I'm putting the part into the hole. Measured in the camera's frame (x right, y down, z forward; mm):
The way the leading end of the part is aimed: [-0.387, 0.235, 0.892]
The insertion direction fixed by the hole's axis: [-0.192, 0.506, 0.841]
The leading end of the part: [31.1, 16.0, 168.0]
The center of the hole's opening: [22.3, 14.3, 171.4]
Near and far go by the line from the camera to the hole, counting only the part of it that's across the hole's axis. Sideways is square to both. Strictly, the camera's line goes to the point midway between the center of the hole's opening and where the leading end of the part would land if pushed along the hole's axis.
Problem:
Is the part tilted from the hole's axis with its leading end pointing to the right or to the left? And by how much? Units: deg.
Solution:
19° left
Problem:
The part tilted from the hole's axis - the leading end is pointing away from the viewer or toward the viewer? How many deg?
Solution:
5° away
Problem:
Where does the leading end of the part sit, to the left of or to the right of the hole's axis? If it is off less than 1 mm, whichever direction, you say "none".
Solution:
Right
